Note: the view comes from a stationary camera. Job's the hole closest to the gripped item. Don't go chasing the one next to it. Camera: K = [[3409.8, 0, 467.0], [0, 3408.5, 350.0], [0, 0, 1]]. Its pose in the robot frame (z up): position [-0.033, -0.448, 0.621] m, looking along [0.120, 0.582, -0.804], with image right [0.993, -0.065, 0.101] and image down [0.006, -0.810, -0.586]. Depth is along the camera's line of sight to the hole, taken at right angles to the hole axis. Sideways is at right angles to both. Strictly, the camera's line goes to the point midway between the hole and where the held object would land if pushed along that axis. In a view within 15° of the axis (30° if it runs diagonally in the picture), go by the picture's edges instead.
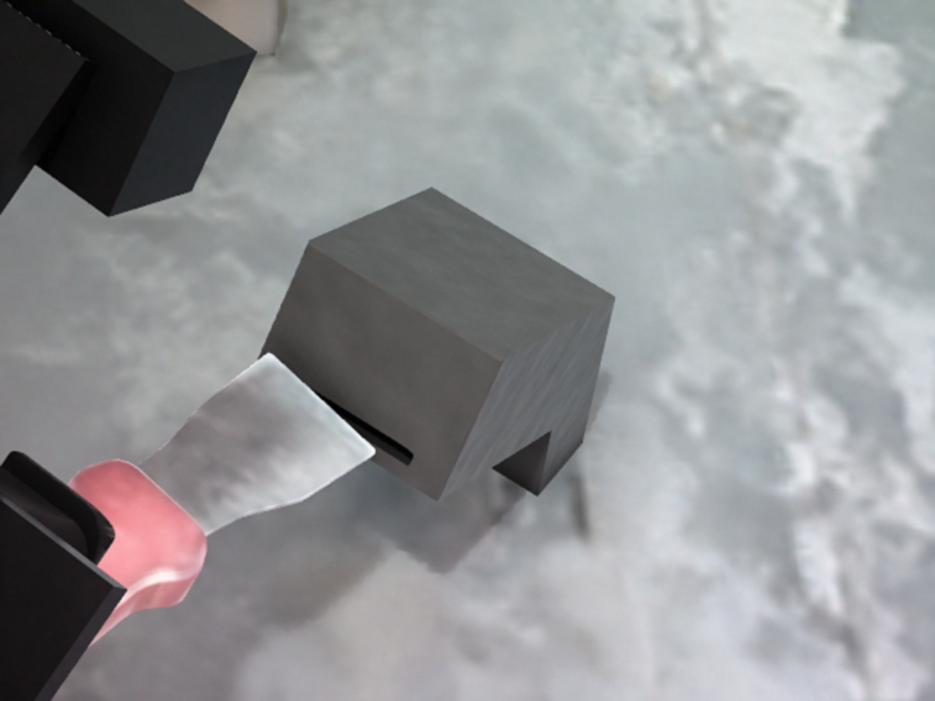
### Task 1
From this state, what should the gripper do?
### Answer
Tilt the gripped item's tail end 4 deg up in the image and 9 deg towards the camera, pivoting on its leading end. Turn it 11 deg counterclockwise, as seen from its tail end. Move the gripped item 5.4 mm down in the image and 5.3 mm away from the camera. Then slide it straight in.
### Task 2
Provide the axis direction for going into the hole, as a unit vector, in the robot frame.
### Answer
[0.52, 0.67, -0.53]
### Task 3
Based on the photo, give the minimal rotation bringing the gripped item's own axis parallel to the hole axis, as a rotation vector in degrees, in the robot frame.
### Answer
[-7, 7, 1]
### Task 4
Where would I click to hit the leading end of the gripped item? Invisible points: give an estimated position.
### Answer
(323, 402)
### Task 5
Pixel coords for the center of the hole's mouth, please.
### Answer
(347, 419)
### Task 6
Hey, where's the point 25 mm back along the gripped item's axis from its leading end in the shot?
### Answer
(253, 450)
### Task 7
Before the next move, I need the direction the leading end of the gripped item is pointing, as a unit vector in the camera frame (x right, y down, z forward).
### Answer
[0.49, -0.35, 0.79]
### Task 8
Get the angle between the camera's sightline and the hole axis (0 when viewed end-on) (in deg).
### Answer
31
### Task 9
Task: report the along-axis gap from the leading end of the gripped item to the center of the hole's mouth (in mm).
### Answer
14.1
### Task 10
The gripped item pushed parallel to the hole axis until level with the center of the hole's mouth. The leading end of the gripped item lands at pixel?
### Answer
(354, 385)
